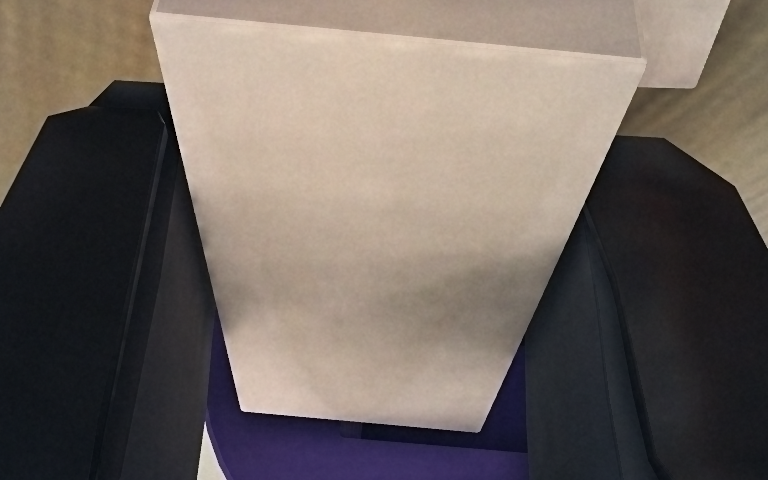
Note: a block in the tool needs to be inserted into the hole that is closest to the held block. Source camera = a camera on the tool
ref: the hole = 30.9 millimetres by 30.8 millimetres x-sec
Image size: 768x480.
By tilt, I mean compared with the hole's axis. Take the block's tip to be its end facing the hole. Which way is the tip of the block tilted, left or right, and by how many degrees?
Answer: Left, 5 degrees
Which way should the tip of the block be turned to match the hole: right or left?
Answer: Right
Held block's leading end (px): [370, 316]
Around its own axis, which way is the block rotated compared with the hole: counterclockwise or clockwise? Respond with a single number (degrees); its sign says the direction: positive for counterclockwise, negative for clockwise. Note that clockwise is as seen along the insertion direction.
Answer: 1
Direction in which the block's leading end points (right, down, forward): [-0.06, 0.54, 0.84]
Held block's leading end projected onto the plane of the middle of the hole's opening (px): [371, 332]
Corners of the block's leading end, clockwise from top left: [274, 215], [481, 234], [480, 434], [239, 412]
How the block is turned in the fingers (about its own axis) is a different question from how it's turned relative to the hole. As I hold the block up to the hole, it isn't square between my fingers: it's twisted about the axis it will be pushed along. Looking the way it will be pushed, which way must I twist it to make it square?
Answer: Counterclockwise
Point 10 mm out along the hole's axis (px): [472, 299]
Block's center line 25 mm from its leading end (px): [380, 206]
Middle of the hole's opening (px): [467, 336]
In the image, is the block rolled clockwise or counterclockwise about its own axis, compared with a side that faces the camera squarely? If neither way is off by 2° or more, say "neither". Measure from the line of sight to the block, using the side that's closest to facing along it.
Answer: neither
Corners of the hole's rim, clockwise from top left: [365, 233], [579, 247], [588, 458], [338, 437]
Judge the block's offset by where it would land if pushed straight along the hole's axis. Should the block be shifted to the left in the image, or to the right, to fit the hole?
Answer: It should be shifted to the right.
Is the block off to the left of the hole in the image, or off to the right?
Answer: It's off to the left.
